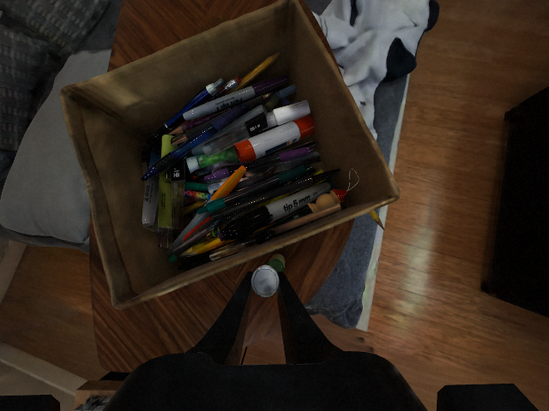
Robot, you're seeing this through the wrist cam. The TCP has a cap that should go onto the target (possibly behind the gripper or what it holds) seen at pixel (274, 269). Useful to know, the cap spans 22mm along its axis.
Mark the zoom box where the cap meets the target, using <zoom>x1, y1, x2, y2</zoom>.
<zoom>210, 220, 310, 320</zoom>
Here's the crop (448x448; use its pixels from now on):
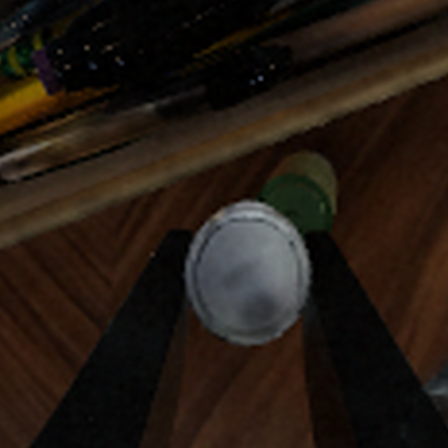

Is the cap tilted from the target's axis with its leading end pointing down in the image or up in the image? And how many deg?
7 deg down

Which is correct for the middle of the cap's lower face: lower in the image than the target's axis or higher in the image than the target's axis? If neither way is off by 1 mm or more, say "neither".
higher

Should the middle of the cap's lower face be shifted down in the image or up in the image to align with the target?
down

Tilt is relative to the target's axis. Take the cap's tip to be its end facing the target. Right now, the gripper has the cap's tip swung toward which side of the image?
Left

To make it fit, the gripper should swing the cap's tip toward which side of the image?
Right
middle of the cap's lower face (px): [248, 257]
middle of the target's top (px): [290, 221]
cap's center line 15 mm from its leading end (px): [249, 271]
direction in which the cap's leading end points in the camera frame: [-0.06, 0.25, 0.97]
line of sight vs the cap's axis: 8 deg
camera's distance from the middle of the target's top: 18.8 cm

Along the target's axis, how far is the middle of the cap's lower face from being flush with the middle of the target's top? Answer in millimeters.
Hard to tell from nearly end-on: roughly 23 to 43 mm. A look from the side would help.
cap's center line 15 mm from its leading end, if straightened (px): [237, 284]
